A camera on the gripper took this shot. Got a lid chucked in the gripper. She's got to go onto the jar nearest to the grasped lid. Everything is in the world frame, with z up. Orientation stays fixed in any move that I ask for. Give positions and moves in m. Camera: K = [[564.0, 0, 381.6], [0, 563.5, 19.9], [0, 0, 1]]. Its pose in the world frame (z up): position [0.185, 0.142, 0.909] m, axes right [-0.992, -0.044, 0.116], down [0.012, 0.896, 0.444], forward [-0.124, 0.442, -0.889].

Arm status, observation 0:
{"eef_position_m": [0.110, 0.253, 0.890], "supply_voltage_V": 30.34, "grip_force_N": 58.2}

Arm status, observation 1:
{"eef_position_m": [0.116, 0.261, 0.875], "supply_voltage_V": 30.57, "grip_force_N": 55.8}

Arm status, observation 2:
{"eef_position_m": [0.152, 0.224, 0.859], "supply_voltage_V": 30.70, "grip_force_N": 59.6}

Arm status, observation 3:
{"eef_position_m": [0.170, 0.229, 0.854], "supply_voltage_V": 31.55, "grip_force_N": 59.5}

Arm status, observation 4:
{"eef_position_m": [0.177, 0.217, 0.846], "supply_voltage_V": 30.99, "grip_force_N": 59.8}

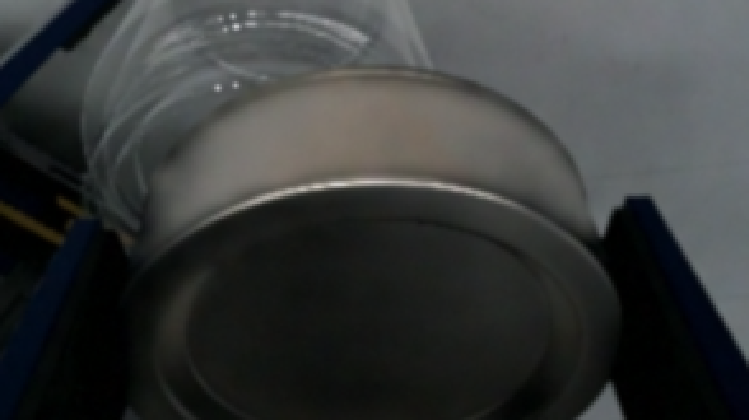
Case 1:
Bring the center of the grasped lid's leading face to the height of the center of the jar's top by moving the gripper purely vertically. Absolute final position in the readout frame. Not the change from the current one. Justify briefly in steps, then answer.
Now at [0.177, 0.217, 0.846]
Move by [0.000, 0.000, -0.006]
x: 0.177 + 0.000 = 0.177
y: 0.217 + 0.000 = 0.217
z: 0.846 - 0.006 = 0.840
Answer: [0.177, 0.217, 0.840]
